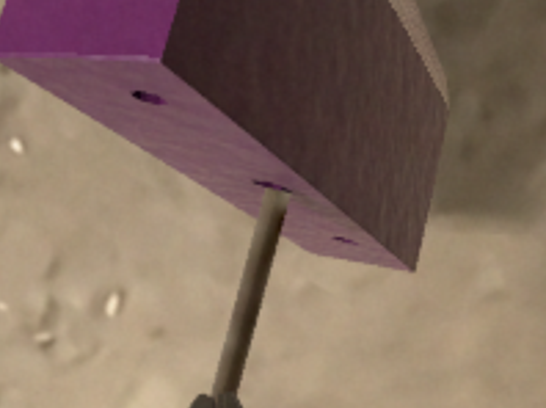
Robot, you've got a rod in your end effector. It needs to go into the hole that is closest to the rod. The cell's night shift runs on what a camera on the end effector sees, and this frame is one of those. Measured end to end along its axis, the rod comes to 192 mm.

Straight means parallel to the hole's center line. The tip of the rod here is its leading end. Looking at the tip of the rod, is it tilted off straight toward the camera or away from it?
Toward
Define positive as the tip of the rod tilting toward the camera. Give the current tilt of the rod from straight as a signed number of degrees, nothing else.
9
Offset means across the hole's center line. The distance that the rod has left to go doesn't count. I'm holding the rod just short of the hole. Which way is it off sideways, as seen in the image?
Right.
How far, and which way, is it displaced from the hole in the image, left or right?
2 mm right
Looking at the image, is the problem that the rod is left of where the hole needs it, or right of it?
It's right of it.
